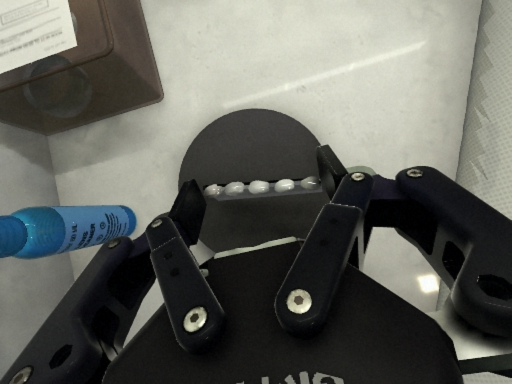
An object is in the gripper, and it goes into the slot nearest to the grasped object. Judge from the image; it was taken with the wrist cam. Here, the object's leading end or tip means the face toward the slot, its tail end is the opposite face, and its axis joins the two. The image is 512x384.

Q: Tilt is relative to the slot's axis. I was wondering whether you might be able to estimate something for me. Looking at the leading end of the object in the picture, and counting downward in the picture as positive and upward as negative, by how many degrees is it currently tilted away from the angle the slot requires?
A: +7°
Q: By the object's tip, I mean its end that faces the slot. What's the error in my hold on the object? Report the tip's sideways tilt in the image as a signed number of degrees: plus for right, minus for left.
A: 8°
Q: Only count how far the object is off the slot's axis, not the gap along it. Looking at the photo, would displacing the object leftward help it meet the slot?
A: Yes
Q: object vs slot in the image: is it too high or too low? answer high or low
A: low
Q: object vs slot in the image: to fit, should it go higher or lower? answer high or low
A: high
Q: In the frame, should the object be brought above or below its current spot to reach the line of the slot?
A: Above
